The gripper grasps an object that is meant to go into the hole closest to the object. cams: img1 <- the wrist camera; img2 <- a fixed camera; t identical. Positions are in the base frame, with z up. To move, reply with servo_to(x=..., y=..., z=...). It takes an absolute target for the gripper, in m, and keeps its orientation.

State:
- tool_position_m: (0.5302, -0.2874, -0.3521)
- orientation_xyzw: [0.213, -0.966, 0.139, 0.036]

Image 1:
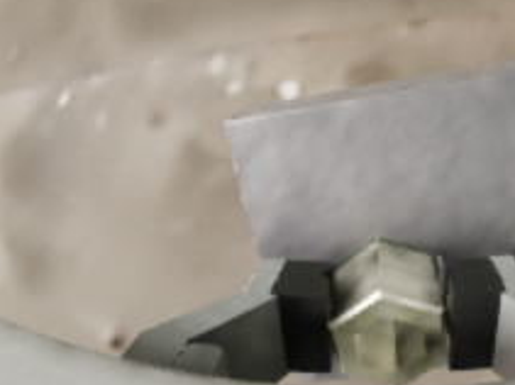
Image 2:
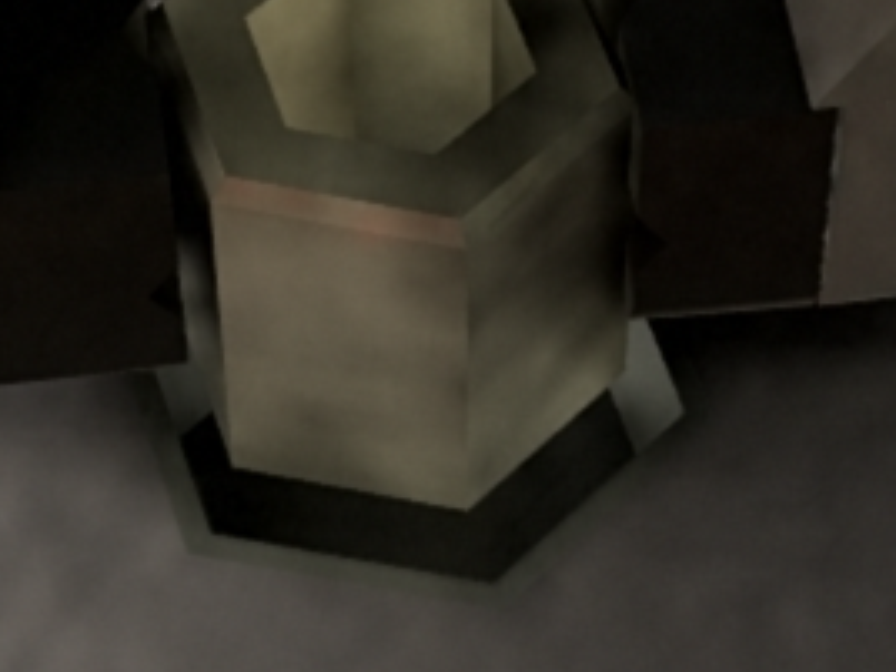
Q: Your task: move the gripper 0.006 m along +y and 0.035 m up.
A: servo_to(x=0.5302, y=-0.2814, z=-0.3171)
